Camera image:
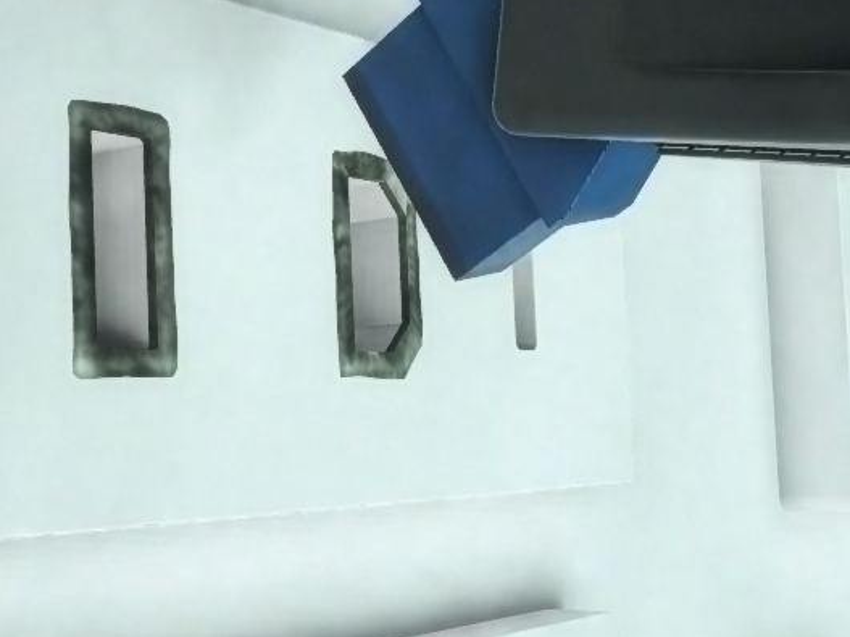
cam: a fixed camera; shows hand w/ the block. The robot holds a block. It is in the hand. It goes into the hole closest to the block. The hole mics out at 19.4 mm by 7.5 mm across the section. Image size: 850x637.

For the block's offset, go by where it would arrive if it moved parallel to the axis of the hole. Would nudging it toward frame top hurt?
Yes
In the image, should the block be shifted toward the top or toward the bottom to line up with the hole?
Toward the bottom
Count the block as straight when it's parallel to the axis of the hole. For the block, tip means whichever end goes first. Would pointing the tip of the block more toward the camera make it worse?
No
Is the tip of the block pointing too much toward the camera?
No
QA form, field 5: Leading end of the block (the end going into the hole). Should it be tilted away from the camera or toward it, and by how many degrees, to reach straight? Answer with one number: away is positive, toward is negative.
-1.8°
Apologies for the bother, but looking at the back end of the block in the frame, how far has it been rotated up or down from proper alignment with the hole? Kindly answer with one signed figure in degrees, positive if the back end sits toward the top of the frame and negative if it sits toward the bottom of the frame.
+25.2°
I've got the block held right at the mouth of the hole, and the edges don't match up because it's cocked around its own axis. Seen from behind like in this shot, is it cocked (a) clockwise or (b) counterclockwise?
b
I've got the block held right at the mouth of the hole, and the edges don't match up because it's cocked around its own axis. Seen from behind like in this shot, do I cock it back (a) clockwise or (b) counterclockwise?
a
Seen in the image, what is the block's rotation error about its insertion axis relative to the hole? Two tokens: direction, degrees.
anticlockwise 9.6
